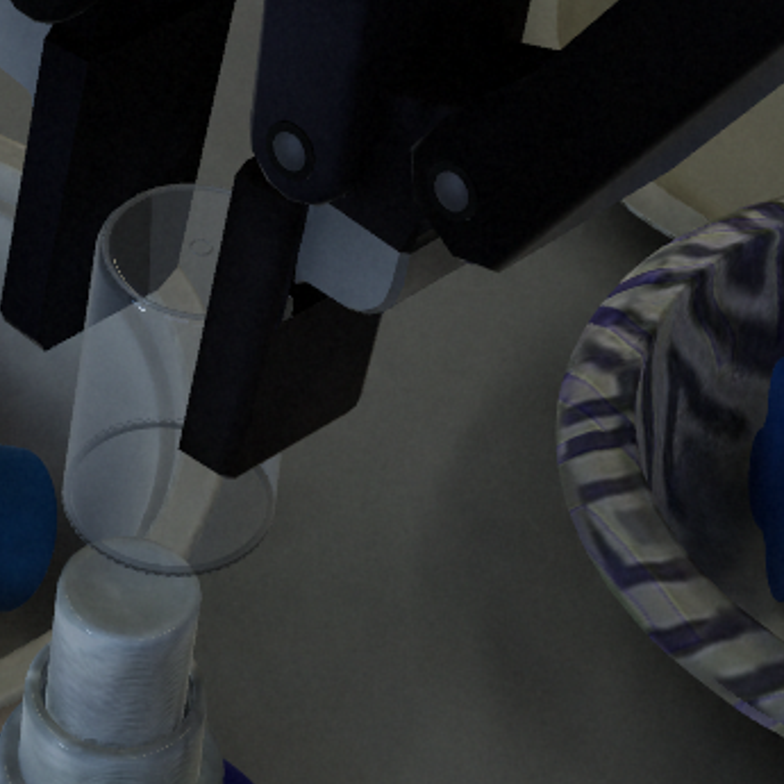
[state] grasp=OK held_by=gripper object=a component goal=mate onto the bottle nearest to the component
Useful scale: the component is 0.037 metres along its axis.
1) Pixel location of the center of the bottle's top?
(129,585)
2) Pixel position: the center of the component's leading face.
(168,498)
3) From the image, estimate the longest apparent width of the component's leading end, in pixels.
213 px
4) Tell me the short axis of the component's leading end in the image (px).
153 px
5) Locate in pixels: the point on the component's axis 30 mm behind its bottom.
(194,296)
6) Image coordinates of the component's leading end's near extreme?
(159,576)
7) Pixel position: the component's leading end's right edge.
(274,510)
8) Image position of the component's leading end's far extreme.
(176,423)
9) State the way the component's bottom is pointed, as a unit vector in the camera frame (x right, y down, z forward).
[-0.06, 0.67, 0.74]
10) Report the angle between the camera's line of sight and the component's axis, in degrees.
44°
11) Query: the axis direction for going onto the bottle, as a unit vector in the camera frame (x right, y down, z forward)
[-0.05, 0.68, 0.73]
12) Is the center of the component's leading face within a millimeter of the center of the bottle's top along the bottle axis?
No
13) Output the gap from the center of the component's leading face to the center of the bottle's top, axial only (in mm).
14.8 mm
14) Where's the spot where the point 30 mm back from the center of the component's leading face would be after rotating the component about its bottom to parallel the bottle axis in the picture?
(192,295)
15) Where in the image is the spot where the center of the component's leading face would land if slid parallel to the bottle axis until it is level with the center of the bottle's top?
(157,590)
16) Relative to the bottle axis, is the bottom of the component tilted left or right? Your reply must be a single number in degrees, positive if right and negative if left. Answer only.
-1
